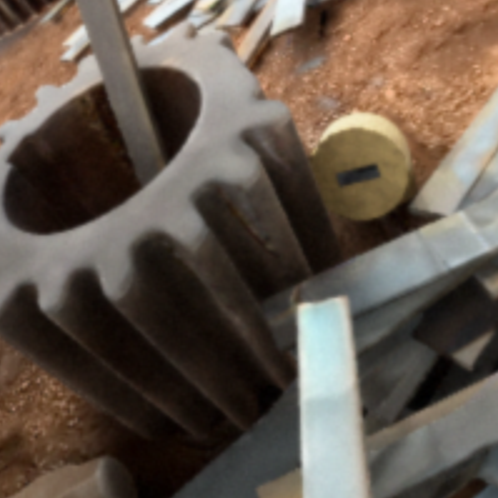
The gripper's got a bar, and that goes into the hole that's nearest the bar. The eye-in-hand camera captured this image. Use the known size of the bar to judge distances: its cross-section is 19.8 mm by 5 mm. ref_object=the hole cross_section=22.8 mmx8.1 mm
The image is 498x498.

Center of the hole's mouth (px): [358, 175]
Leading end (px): [323, 305]
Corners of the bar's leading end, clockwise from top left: [296, 305], [347, 295], [349, 305], [299, 314]
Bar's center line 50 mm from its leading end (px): [331, 412]
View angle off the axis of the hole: 20.9°
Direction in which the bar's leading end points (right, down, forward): [-0.05, -0.74, 0.67]
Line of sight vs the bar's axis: 44.2°
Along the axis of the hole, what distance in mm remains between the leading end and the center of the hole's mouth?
Can't tell exactly at this size: roughly 114 to 148 mm. A closer look would help.
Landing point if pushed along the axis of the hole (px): [357, 184]
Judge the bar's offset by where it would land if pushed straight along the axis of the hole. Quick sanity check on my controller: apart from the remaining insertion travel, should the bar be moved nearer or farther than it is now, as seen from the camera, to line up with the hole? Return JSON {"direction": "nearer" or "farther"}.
{"direction": "nearer"}
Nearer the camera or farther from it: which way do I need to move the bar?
Nearer the camera.
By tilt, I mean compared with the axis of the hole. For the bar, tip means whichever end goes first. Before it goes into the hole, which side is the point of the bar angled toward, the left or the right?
It's angled toward the left.
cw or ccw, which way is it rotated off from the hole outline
cw
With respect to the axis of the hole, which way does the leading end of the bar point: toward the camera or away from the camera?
Toward
